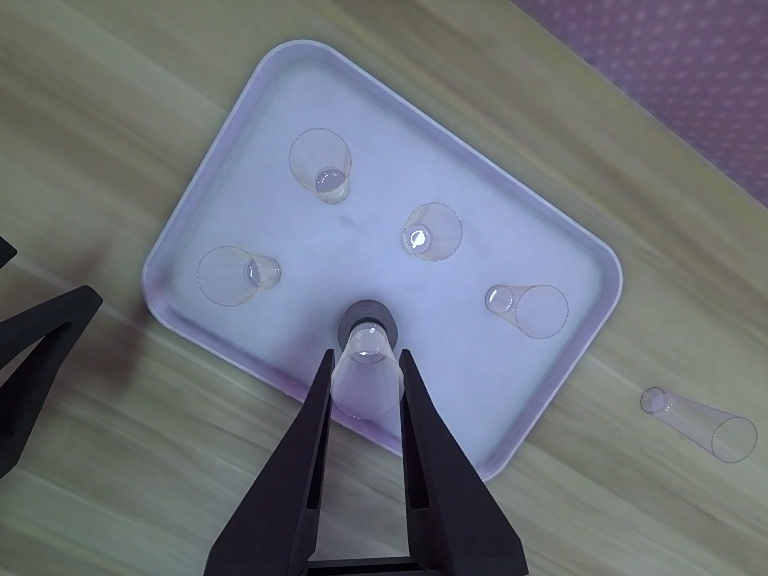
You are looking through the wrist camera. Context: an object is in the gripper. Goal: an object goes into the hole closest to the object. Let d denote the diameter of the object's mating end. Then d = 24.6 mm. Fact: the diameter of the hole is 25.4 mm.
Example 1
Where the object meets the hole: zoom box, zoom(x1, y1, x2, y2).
zoom(330, 280, 460, 410)
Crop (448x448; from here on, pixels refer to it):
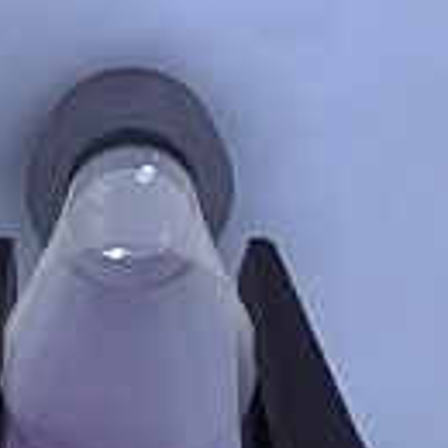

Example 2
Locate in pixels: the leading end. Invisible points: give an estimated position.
(132, 204)

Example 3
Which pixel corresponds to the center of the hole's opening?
(131, 190)

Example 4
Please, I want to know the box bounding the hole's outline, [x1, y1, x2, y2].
[65, 126, 195, 253]

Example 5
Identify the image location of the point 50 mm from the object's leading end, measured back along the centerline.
(127, 346)

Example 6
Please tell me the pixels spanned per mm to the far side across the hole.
5.0

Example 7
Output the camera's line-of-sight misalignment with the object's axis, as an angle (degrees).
22 degrees

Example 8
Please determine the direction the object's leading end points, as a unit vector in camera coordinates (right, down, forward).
[-0.04, -0.19, 0.98]

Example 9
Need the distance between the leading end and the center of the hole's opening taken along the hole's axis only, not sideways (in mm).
11 mm

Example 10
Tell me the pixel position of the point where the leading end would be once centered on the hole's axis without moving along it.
(131, 207)

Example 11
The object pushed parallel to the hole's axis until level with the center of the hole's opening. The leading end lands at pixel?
(132, 188)

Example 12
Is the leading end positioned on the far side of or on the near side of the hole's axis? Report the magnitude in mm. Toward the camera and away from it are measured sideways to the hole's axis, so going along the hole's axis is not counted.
0 mm

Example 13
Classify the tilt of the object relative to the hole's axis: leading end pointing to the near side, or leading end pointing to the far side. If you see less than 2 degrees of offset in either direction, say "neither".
near side

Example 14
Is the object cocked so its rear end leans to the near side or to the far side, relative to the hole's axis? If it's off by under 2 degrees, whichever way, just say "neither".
far side
